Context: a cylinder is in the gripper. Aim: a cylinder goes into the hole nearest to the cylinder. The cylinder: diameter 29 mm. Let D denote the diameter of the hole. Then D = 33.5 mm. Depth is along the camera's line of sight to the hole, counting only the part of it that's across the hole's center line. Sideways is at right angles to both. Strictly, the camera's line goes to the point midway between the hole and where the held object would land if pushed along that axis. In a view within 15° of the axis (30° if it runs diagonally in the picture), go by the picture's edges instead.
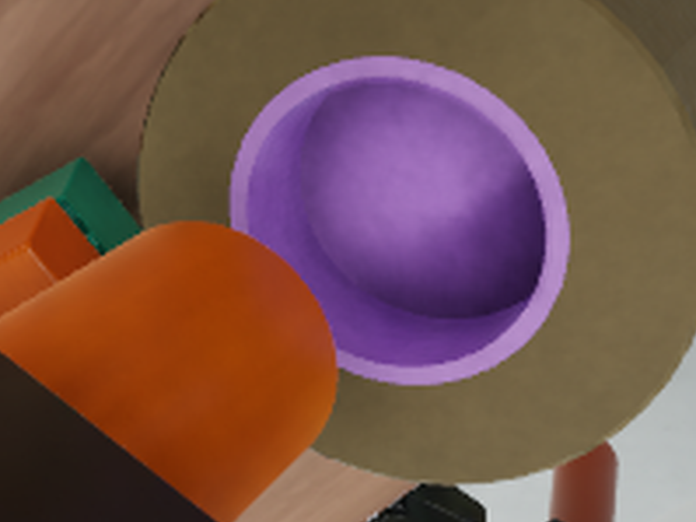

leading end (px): [211, 347]
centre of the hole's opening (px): [385, 227]
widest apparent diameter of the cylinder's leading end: 272 px
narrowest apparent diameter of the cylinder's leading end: 217 px
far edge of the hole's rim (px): [285, 308]
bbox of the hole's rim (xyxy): [247, 77, 546, 366]
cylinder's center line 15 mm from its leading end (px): [140, 402]
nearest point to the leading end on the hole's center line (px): [314, 286]
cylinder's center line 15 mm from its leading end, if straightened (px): [140, 404]

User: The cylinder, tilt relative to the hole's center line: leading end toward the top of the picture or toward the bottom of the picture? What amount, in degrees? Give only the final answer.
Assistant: 1° down

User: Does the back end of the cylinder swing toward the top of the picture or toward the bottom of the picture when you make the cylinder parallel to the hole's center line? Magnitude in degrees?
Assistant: 1° down

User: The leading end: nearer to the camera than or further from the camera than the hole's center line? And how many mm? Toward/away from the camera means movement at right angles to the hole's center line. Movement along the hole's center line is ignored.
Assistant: 15 mm further

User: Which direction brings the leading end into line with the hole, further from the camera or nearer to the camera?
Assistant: nearer
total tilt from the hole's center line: 1°
